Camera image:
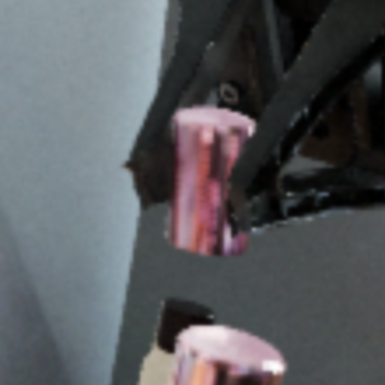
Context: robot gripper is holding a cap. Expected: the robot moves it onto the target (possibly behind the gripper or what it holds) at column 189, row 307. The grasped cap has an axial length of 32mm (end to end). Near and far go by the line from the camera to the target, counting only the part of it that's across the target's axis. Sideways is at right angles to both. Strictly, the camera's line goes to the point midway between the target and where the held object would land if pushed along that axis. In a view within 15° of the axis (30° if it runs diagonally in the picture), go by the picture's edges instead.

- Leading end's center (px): (206,242)
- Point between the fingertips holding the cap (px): (186,194)
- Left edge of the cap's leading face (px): (166,237)
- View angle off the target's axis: 76.0°
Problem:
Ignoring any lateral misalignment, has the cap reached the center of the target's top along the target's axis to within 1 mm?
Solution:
No
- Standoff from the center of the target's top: 14 mm
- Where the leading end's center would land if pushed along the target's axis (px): (196,297)
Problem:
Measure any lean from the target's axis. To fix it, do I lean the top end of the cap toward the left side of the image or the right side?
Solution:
Right side
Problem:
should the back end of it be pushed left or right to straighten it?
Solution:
right
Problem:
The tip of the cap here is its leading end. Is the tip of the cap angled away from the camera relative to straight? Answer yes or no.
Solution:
yes
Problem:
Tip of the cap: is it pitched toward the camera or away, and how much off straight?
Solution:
Away, 7.3°
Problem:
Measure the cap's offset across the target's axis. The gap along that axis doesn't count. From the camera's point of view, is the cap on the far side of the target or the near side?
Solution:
The far side
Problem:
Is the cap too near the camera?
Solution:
No
